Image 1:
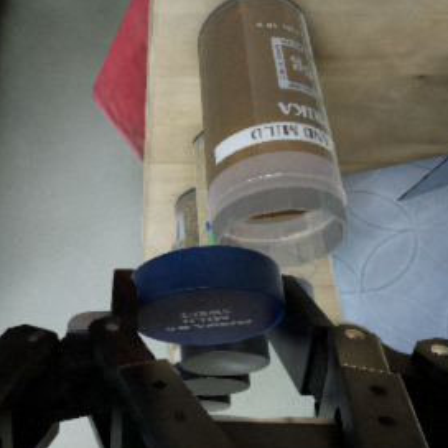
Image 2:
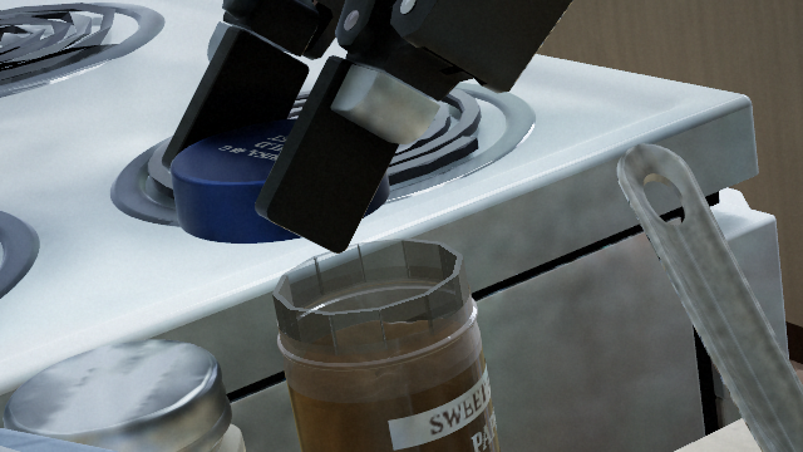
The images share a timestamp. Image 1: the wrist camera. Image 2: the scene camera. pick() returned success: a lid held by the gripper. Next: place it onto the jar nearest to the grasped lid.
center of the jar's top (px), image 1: x=279, y=241
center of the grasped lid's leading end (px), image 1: x=203, y=282
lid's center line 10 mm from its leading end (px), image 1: x=206, y=310
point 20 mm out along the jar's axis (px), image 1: x=288, y=298
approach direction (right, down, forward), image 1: [0.02, -0.87, 0.49]
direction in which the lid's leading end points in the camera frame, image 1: [0.00, -0.85, 0.52]
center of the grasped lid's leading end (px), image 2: x=284, y=204
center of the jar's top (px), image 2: x=368, y=274
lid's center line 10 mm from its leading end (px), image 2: x=277, y=162
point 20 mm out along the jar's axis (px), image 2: x=352, y=188
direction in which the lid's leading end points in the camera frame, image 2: [0.12, 0.93, 0.34]
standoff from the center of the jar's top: 12.6 mm
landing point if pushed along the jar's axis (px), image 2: x=294, y=256
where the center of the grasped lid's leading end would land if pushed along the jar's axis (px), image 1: x=200, y=247
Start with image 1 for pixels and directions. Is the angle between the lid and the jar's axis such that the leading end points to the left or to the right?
left
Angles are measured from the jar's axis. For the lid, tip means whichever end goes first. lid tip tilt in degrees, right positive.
-2
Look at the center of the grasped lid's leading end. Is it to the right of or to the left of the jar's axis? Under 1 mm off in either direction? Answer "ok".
left
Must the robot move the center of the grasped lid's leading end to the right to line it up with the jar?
yes
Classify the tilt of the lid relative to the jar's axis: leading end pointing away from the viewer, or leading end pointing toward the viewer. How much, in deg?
1° away
